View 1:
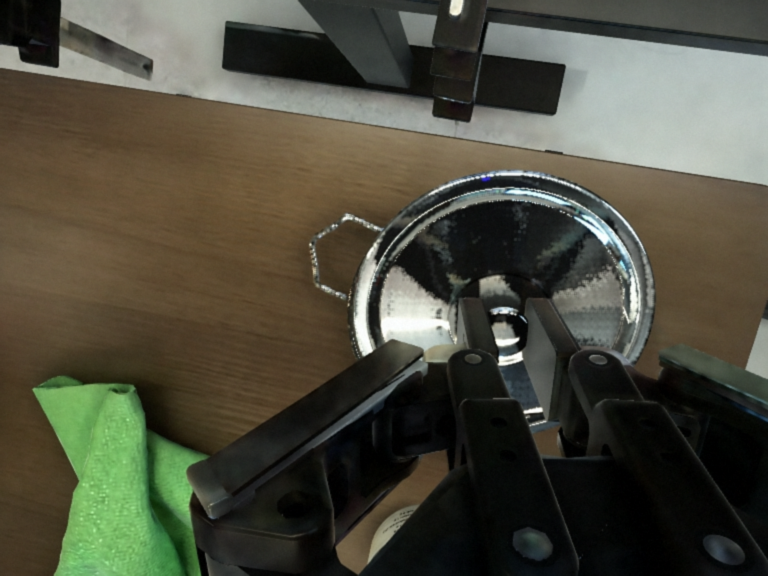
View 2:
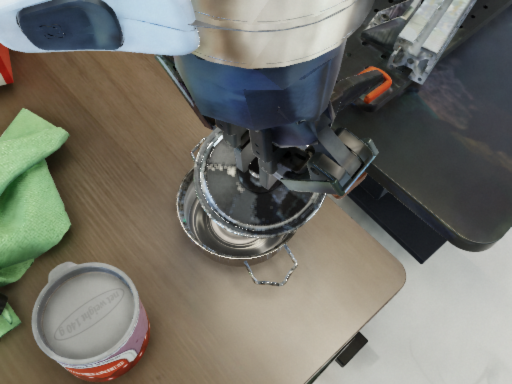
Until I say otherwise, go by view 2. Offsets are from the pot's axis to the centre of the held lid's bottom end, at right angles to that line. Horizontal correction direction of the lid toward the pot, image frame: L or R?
L

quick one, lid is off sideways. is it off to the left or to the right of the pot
to the right

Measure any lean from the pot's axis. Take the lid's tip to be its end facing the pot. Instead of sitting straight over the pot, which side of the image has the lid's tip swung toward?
Right

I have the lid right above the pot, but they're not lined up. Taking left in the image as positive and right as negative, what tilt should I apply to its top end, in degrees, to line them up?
-6°

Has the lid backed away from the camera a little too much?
Yes

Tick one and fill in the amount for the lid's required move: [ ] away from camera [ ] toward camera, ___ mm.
Toward camera, 3.5 mm

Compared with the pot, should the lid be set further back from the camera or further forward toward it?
Further forward

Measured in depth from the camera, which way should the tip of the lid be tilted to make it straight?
Toward the camera
